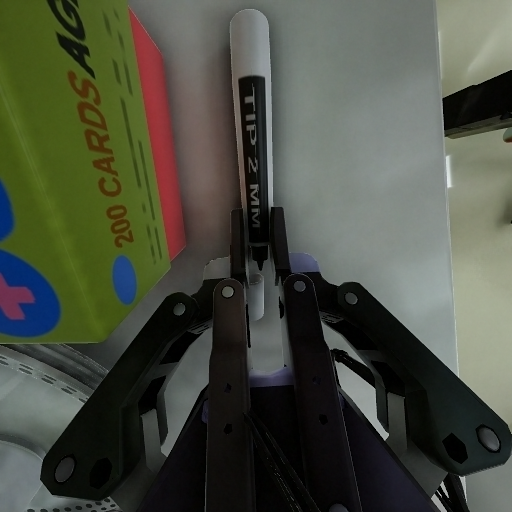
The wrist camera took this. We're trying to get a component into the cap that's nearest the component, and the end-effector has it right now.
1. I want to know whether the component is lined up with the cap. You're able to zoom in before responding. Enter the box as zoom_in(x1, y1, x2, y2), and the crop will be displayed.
zoom_in(200, 210, 300, 310)
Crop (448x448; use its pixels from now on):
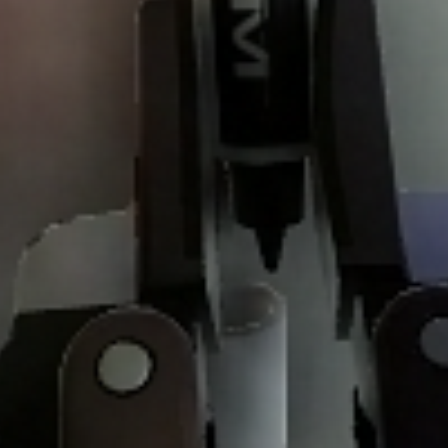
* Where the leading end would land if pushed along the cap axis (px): (272, 296)
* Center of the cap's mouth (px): (227, 304)
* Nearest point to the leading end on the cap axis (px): (226, 276)
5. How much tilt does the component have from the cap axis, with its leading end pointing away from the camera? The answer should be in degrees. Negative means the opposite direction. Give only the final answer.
0
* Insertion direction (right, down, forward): [0.04, 0.93, 0.37]
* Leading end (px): (271, 268)
